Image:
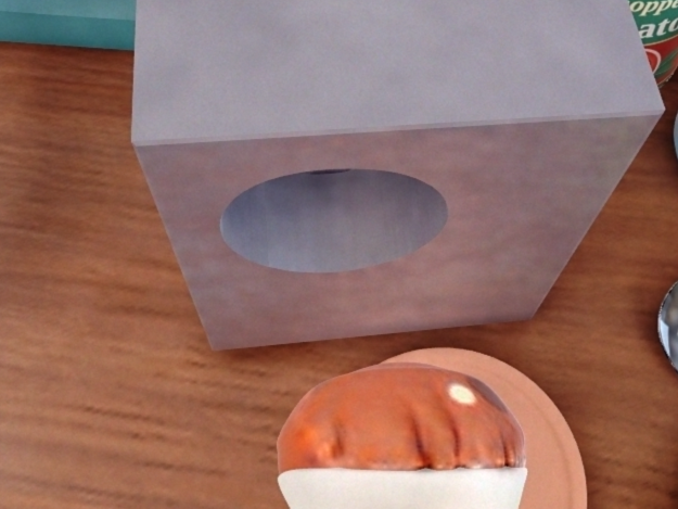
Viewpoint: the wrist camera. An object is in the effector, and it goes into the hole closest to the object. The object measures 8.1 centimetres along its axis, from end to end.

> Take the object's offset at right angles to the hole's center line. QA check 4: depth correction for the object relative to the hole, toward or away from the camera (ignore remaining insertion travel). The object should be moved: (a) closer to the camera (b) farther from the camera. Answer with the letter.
a
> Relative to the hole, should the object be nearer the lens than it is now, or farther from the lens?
Nearer
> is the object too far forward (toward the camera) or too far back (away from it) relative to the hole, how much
too far back, 5.0 mm
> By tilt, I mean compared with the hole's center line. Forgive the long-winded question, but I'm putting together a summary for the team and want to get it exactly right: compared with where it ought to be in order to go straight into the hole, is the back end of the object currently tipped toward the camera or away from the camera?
Away
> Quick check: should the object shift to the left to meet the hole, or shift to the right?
It should shift to the left.
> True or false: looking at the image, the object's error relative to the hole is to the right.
True
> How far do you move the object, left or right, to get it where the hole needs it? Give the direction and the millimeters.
9.7 mm left
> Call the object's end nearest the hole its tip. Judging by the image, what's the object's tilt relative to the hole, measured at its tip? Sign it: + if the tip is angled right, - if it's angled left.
5°
